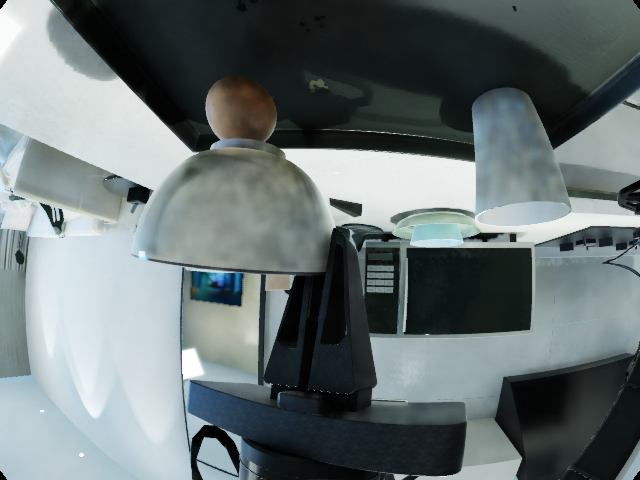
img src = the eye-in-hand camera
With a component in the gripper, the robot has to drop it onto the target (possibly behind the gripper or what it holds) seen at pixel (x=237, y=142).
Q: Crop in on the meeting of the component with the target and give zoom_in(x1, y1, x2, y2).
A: zoom_in(150, 110, 320, 280)
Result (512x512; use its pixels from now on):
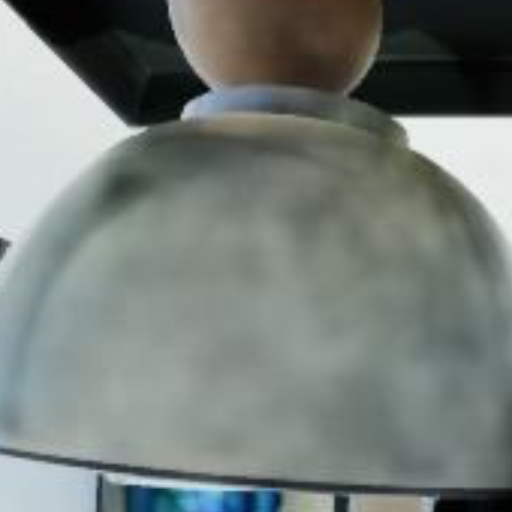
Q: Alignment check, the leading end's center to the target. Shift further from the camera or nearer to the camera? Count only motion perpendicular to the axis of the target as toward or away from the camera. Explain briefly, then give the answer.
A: Leading end at (295, 131), target at (264, 98)
Gap along the axis ≈ 10.0 mm
Pushed straight on, it lands at (302, 87)
Its miss has a component of 15.8 px nearer to the camera
Scale that way ≈ 2.3 px/mm
Offset = 15.8 / 2.3 = 6.9 mm
Final answer: further
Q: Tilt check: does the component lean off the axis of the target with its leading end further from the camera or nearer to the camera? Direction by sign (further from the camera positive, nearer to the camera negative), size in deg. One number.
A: -6
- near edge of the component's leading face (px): (305, 88)
